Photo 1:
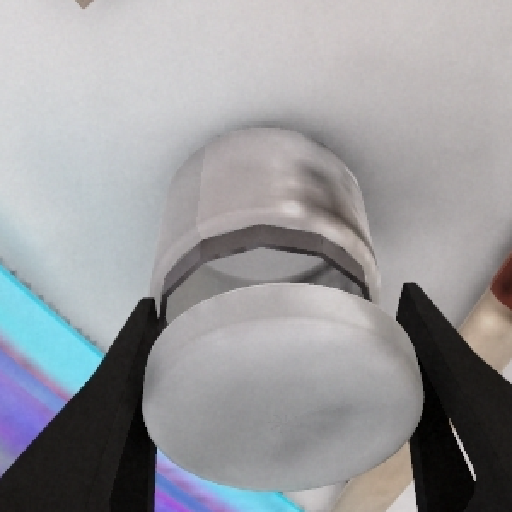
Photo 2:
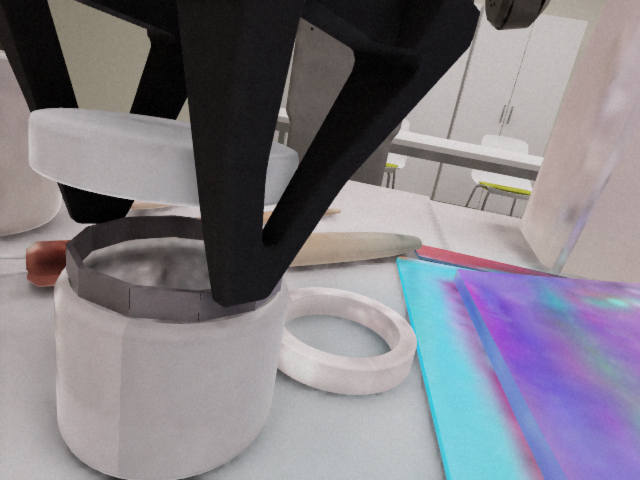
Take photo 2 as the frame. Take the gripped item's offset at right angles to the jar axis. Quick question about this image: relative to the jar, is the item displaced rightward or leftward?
It's displaced leftward.
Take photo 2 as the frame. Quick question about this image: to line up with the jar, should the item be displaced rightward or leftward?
It should be displaced rightward.
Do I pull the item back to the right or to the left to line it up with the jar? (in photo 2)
right
